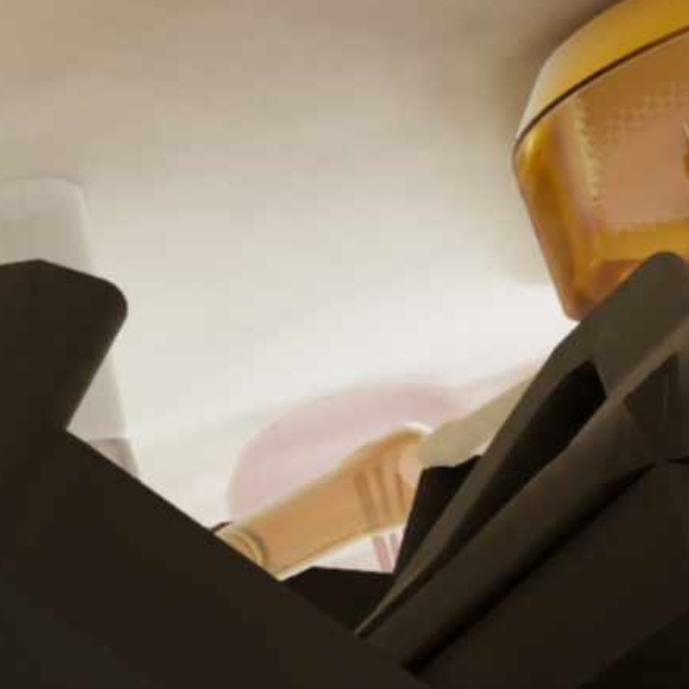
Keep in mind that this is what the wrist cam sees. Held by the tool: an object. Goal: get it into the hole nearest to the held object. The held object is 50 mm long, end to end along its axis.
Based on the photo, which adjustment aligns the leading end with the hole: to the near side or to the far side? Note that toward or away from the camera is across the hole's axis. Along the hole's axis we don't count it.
near side
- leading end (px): [433, 455]
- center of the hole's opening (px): [418, 467]
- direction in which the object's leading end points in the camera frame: [-0.54, 0.45, 0.71]
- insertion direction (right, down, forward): [-0.53, 0.46, 0.71]
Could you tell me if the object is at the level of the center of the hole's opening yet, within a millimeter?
yes
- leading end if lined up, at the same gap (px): [420, 466]
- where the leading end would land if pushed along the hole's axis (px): [431, 456]
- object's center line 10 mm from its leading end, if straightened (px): [488, 420]
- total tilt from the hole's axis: 0.6°
